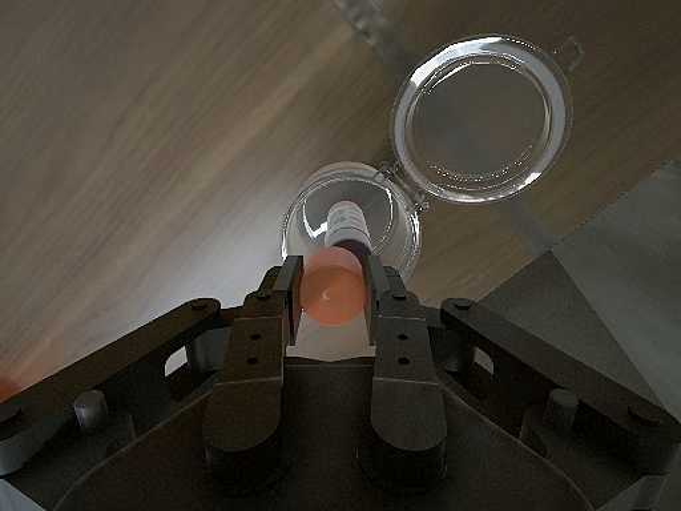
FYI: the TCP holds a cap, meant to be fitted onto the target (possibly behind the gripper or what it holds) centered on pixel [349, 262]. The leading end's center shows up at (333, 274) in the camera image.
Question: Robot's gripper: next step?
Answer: Move the cap 7.8 mm to the right and 1.8 mm nearer to the camera. Then guide it straight on.
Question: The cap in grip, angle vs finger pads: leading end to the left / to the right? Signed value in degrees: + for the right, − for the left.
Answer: 0
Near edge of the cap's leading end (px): (332, 246)
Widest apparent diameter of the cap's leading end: 59 px
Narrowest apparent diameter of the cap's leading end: 54 px
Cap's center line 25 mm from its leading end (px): (332, 297)
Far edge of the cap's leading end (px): (334, 301)
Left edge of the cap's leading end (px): (304, 275)
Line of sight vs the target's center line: 20°
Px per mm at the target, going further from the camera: 1.9
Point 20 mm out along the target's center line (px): (350, 277)
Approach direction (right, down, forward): [-0.01, -0.32, 0.95]
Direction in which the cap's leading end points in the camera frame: [-0.01, -0.32, 0.95]
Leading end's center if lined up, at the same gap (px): (350, 270)
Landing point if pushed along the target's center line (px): (333, 265)
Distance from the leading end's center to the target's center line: 8.0 mm
